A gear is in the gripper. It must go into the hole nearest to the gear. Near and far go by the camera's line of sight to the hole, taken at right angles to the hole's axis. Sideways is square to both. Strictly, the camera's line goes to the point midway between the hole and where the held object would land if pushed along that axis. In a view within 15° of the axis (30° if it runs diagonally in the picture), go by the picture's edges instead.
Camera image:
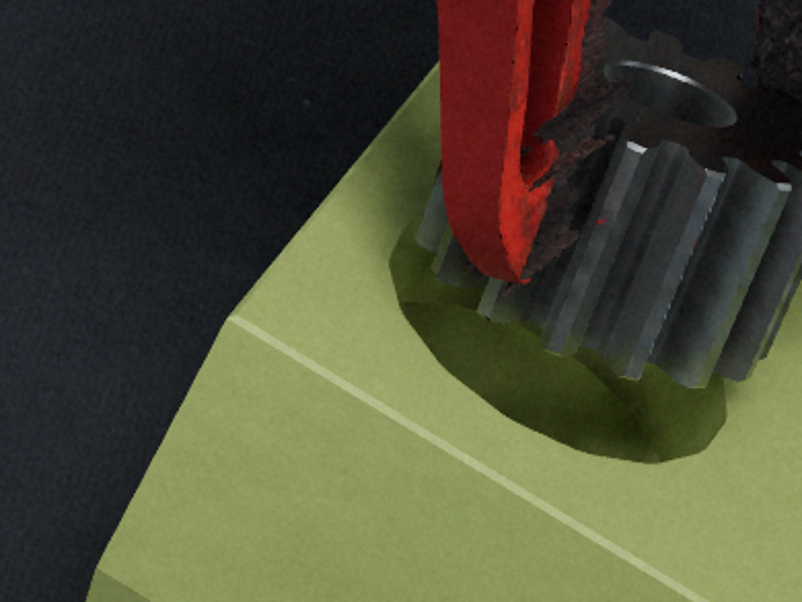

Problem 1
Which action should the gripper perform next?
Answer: Tilt the gear's tail end 9° right and 8° towards the camera, pivoting on its leading end. Move the gear 0.5 mm left. Then guide it straight in.
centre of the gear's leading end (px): (590, 291)
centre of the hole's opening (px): (561, 330)
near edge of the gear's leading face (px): (547, 353)
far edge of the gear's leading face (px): (628, 236)
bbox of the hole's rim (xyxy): [392, 207, 726, 461]
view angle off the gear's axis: 68°
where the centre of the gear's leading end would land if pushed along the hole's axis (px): (564, 333)
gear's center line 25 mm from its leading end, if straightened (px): (695, 120)
